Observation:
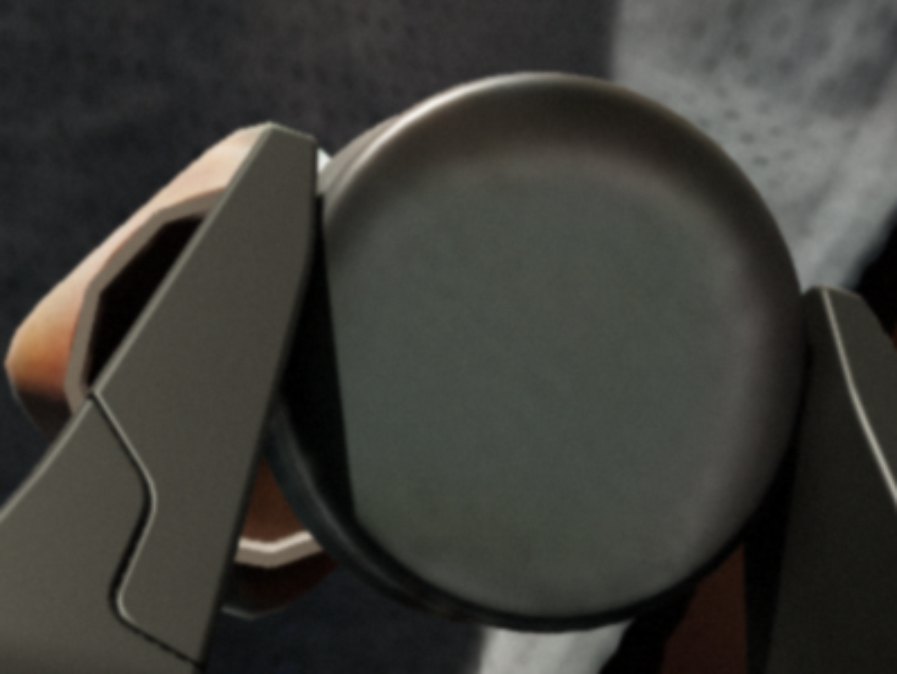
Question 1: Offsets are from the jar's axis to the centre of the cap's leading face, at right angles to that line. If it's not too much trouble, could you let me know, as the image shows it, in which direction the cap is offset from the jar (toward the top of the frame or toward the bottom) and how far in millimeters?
Toward the top of the frame, 1.7 mm
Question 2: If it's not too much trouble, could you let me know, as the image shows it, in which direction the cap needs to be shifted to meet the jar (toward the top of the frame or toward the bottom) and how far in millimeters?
Toward the bottom of the frame, 1.7 mm
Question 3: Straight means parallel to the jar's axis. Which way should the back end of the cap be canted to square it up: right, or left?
It should be canted left.
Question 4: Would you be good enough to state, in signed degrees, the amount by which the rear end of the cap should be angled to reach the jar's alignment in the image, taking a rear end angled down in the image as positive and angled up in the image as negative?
+3°
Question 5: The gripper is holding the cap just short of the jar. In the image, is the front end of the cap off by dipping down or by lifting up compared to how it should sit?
down
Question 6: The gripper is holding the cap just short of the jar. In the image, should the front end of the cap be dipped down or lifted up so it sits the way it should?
up
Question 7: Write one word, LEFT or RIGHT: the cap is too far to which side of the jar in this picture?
RIGHT
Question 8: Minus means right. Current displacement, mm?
-19.0 mm
